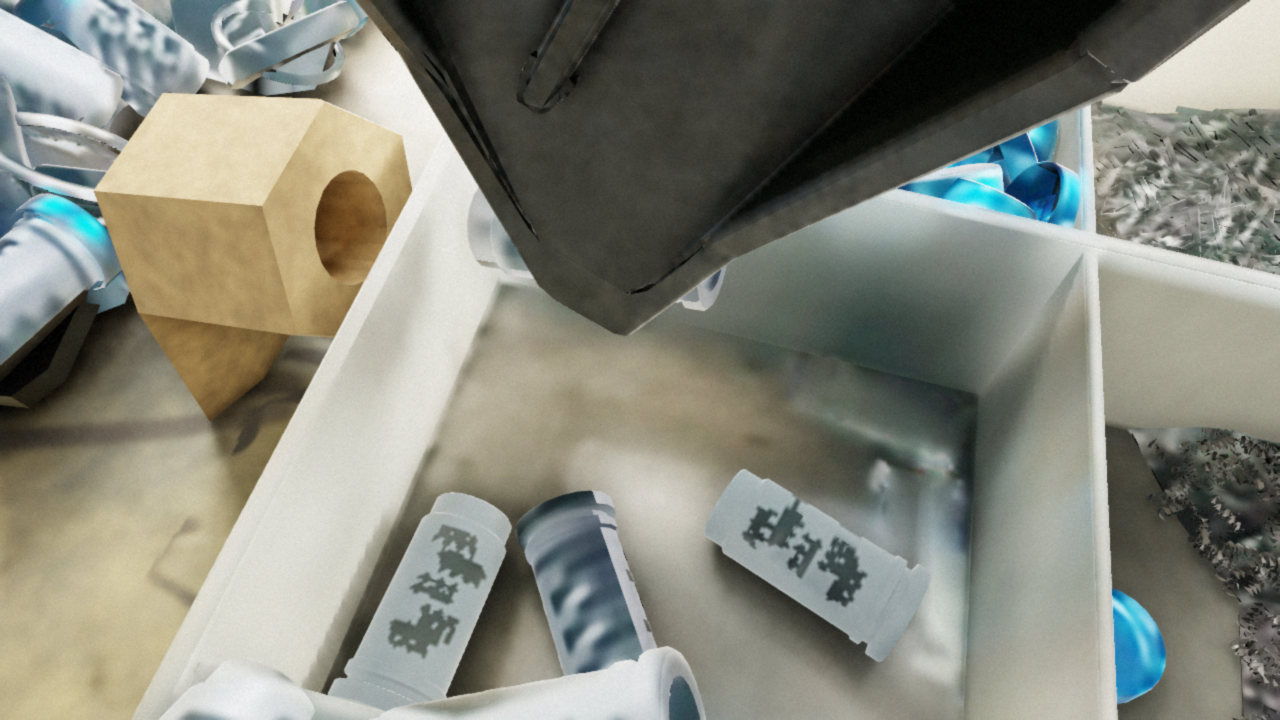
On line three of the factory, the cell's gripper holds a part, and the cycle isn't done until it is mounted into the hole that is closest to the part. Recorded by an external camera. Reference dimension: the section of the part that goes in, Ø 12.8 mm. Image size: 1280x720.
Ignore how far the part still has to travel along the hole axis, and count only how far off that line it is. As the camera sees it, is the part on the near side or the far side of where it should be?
the far side
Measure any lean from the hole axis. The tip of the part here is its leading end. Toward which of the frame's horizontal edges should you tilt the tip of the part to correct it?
Toward the bottom edge
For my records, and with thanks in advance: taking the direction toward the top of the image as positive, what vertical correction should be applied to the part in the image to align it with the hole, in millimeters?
-2.5 mm
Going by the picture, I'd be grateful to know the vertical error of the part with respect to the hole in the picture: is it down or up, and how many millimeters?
Up, 2.5 mm
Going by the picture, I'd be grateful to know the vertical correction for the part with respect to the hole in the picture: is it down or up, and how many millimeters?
Down, 2.5 mm
